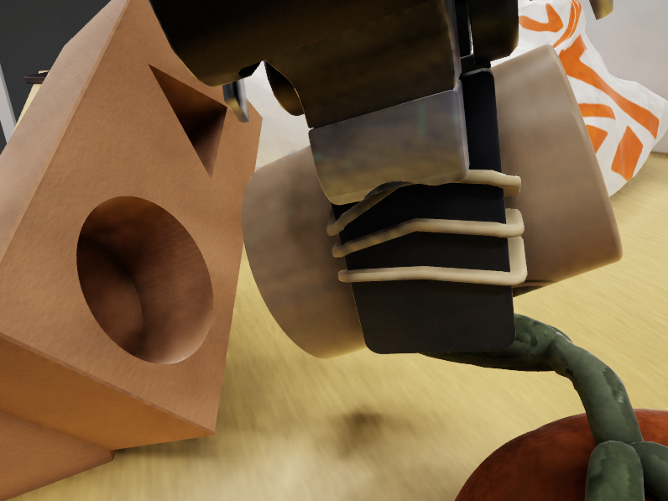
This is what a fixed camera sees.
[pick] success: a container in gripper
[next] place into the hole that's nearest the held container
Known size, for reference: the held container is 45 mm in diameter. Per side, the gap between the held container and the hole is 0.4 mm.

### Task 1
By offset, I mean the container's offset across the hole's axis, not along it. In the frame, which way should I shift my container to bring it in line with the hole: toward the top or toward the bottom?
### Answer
top
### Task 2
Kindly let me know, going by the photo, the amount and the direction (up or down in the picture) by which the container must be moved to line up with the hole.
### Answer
Up, 9 mm
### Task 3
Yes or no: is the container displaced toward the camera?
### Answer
No
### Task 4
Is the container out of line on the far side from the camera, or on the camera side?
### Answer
On the far side from the camera, 3 mm.
